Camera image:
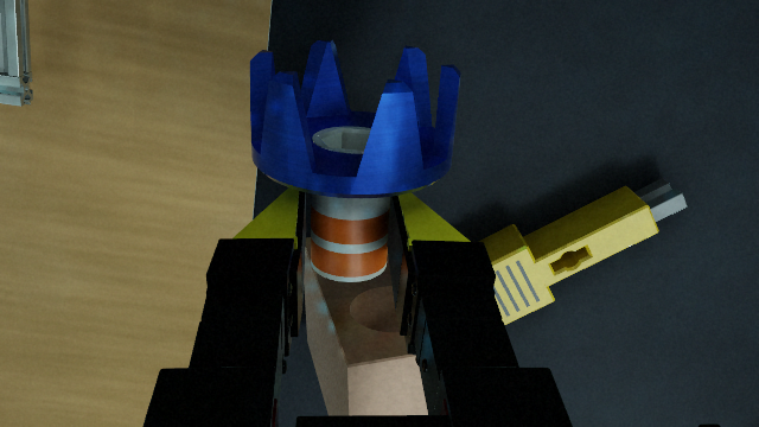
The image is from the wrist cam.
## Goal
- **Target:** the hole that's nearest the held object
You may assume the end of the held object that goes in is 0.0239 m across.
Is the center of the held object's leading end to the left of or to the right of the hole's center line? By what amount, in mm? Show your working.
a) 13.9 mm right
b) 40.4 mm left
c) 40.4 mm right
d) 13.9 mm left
Leading end at (348, 262), hole at (392, 307)
Gap along the axis ≈ 18.0 mm
Pushed straight in, it lands at (350, 311)
Its miss has a component of 42.2 px to the left
Scale that way ≈ 3.03 px/mm
Offset = 42.2 / 3.03 = 13.9 mm
=> d

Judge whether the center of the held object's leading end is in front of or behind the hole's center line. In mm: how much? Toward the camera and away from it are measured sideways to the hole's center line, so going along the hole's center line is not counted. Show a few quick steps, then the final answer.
Leading end at (348, 262), hole at (392, 307)
Gap along the axis ≈ 18.0 mm
Pushed straight in, it lands at (350, 311)
Its miss has a component of 2.9 px toward the viewer
Scale that way ≈ 1.64 px/mm
Offset = 2.9 / 1.64 = 1.8 mm
=> 1.8 mm in front

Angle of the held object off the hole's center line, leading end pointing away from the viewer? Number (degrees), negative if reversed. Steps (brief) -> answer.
Leading end at (348, 262)
50 mm back along its center line: (354, 109)
If it were straight, that would be at (344, 108)
The difference has a component of 1.1 px toward the viewer
At about 0.91 px/mm, that's 1.1 / 0.91 = 1.2 mm
Its back end leans asin(1.2 / 50) = 1° that way, so its leading end points away from the viewer
=> 1

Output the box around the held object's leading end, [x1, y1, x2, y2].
[310, 245, 386, 282]

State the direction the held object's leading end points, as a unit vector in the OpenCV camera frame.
[-0.05, 0.90, 0.43]

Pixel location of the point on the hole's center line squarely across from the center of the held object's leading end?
(392, 259)
